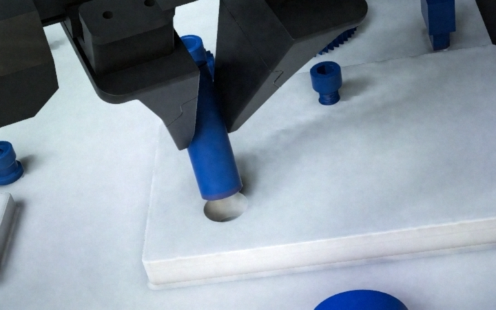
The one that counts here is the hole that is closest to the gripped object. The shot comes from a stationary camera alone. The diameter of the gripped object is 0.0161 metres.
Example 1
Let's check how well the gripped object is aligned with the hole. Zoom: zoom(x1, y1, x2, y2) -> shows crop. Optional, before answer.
zoom(140, 100, 310, 270)
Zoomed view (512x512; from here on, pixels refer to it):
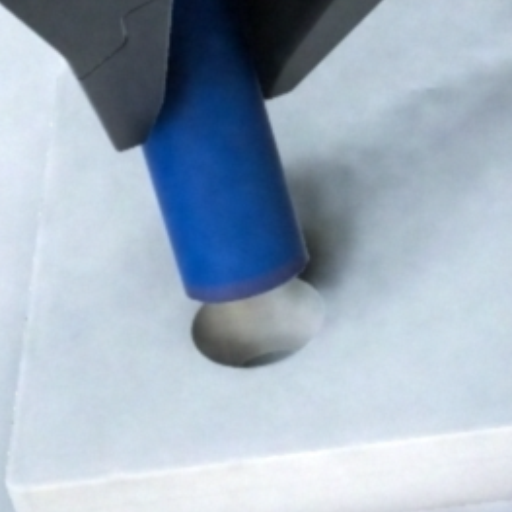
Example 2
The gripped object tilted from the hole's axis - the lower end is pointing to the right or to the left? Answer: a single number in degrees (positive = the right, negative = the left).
1
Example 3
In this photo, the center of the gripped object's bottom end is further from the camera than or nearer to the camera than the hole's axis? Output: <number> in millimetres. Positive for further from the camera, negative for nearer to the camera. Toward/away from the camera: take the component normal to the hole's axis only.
-0.2
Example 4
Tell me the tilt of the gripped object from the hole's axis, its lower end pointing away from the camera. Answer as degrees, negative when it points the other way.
-23
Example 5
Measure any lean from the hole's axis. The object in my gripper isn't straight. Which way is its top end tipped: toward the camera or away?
Away from the camera.
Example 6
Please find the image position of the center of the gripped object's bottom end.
(247, 278)
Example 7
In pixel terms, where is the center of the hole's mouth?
(257, 319)
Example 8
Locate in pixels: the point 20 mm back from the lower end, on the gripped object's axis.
(203, 129)
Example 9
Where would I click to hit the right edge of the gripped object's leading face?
(309, 259)
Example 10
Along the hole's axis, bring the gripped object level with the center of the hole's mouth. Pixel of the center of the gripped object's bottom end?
(259, 319)
